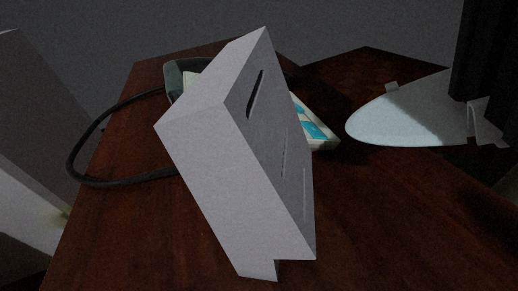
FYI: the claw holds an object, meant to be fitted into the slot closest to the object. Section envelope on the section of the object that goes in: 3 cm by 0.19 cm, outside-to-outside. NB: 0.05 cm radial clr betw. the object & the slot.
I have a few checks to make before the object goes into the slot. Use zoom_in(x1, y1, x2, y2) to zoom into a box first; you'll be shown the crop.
zoom_in(150, 1, 440, 291)
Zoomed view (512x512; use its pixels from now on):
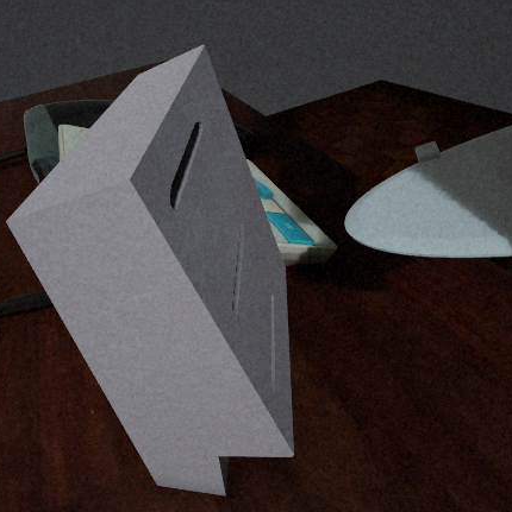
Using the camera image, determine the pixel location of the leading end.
(344, 223)
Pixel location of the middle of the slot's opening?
(239, 264)
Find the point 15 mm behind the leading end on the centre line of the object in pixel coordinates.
(431, 201)
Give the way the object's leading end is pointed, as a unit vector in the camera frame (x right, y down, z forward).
[-0.81, 0.22, 0.54]
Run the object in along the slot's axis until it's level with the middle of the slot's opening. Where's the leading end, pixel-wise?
(238, 247)
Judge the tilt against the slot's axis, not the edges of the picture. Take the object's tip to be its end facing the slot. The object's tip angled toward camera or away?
away
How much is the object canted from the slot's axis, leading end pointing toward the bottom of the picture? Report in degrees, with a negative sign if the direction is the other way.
2
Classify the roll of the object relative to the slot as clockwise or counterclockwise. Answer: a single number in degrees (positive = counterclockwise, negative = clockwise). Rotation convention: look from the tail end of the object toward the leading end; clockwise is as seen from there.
-6
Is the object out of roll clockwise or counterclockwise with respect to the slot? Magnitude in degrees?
6° clockwise
